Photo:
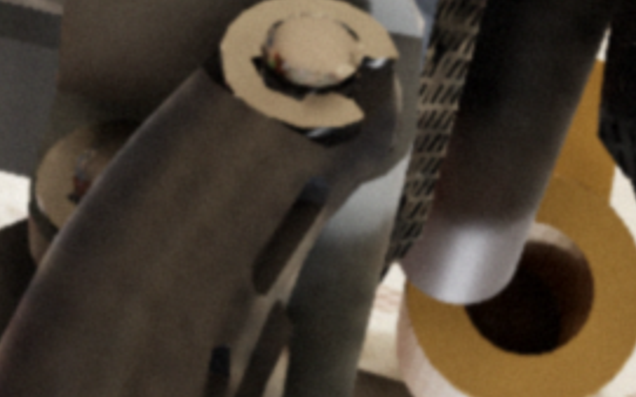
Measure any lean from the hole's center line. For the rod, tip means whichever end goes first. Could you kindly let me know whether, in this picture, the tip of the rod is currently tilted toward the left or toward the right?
The tip is tilted toward the left.

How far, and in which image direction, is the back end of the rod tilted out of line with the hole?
7° to the right

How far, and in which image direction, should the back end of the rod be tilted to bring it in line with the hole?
7° to the left

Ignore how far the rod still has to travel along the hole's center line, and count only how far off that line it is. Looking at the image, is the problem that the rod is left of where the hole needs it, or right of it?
It's left of it.

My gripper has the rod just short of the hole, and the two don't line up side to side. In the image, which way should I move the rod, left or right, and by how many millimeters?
Right, 9.0 mm

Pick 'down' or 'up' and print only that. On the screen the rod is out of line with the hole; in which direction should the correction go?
down

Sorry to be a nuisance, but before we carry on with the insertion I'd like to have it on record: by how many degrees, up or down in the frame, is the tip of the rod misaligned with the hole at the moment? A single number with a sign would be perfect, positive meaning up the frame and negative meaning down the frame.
-22°

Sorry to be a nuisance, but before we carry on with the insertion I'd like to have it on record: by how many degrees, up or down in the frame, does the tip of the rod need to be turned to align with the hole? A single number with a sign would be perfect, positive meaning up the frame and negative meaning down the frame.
+22°
